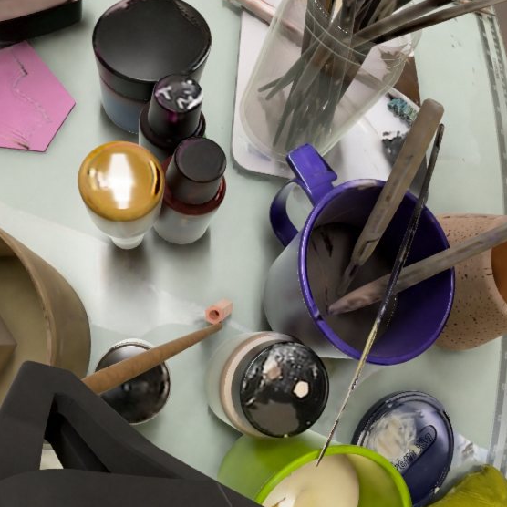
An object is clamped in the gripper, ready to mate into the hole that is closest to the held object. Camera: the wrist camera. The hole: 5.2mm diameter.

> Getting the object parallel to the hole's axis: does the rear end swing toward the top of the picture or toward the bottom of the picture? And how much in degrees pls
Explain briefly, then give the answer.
Leading end at [220, 325]
50 mm back along its center line: [182, 343]
If it were straight, that would be at [201, 343]
The difference has a component of 1.2 px toward the bottom of the picture
At about 2.42 px/mm, that's 1.2 / 2.42 = 0.5 mm
Its rear end leans asin(0.5 / 50) = 1° that way, so its leading end points toward the top of the picture
Final answer: 1° up
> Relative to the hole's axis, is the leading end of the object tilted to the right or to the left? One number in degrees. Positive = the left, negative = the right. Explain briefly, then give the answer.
Leading end at [220, 325]
50 mm back along its center line: [182, 343]
If it were straight, that would be at [201, 343]
The difference has a component of 19.2 px to the left
At about 2.41 px/mm, that's 19.2 / 2.41 = 8.0 mm
Its rear end leans asin(8.0 / 50) = 9° that way, so its leading end points to the right
Final answer: -9
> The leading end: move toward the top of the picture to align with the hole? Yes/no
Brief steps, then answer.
Leading end at [220, 325], hole at [214, 314]
Gap along the axis ≈ 1.4 mm
Pushed straight in, it lands at [220, 325]
Its miss has a component of 10.3 px toward the bottom of the picture
Scale that way ≈ 1.93 px/mm
Offset = 10.3 / 1.93 = 5.3 mm
Final answer: yes
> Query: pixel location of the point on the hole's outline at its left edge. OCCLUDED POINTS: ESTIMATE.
[209, 314]
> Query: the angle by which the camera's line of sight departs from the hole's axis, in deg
12
